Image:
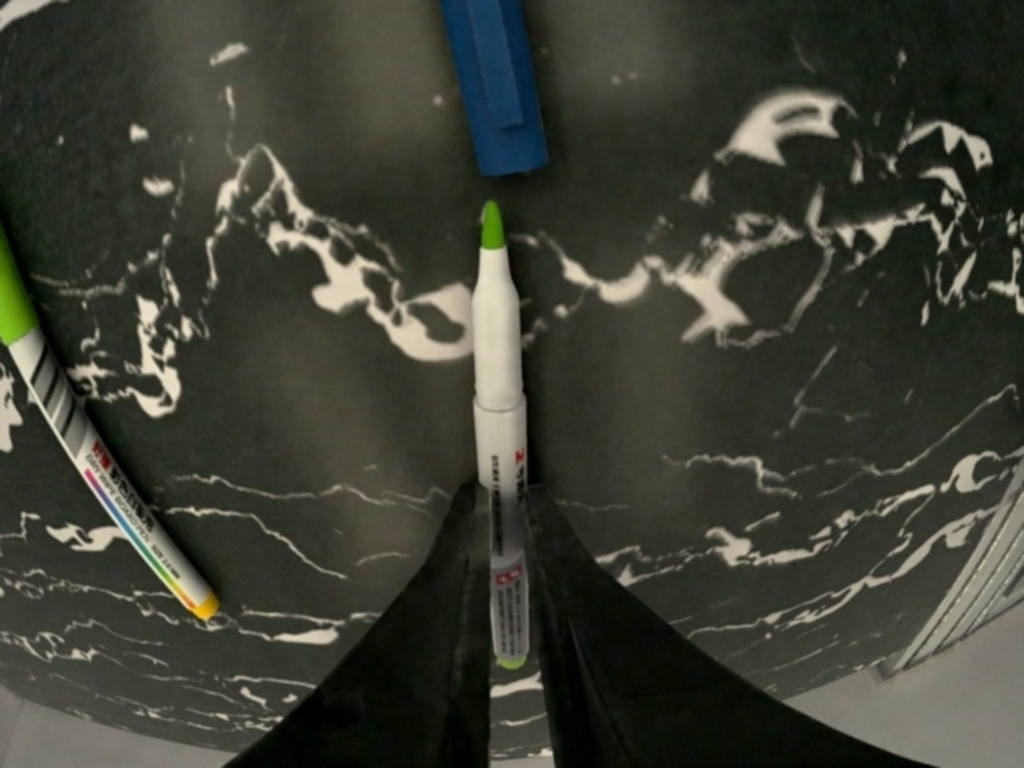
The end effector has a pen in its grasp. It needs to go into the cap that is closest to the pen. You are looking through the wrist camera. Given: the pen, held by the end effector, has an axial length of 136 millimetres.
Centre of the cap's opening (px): [514, 167]
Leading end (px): [491, 201]
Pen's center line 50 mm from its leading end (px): [502, 451]
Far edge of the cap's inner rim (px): [513, 164]
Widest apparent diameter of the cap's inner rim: 59 px
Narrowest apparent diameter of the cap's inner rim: 7 px
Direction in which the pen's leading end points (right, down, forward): [-0.02, -0.86, -0.52]
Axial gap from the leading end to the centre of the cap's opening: 4 mm
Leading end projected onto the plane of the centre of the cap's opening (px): [485, 174]
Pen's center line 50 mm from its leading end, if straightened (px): [542, 447]
